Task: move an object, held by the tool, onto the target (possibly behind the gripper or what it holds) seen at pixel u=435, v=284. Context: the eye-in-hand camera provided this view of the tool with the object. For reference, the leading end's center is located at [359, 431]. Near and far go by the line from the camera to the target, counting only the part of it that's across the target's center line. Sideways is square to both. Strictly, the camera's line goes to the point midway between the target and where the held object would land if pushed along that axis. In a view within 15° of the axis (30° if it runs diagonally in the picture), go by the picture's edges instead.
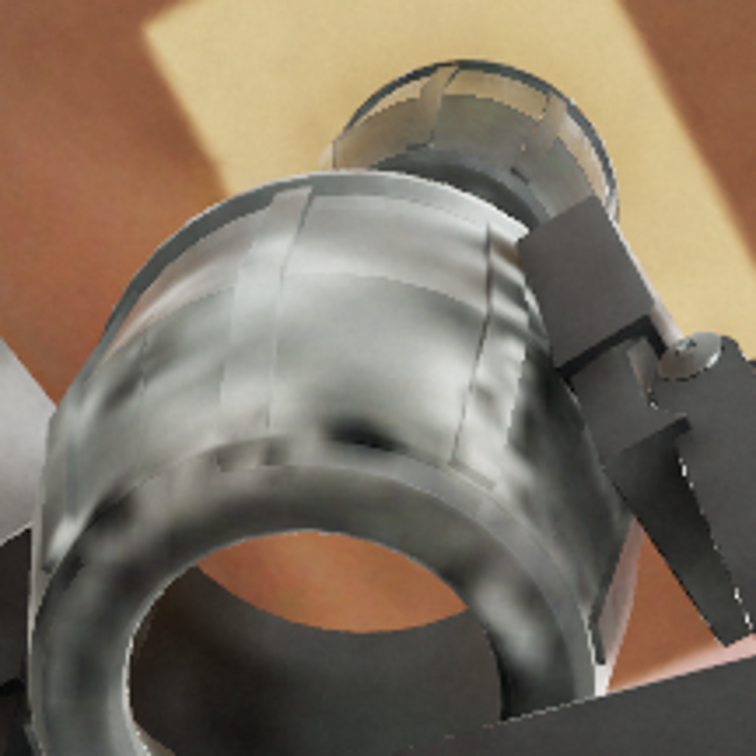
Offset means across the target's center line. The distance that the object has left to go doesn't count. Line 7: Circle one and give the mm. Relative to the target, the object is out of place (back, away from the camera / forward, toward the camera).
Forward, toward the camera, 5 mm
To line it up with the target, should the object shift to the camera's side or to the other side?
the other side
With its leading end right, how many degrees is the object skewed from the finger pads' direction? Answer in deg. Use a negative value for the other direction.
0.1
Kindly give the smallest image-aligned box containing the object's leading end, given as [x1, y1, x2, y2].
[91, 167, 625, 664]
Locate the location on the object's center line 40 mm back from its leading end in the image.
[319, 662]
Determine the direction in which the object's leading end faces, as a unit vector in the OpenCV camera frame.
[-0.02, -0.36, 0.93]
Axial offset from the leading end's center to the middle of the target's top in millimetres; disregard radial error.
69 mm
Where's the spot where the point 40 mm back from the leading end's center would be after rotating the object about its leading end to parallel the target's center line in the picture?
[254, 649]
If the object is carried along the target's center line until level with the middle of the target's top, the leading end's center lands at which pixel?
[448, 246]
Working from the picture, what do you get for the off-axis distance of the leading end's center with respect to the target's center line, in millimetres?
5 mm
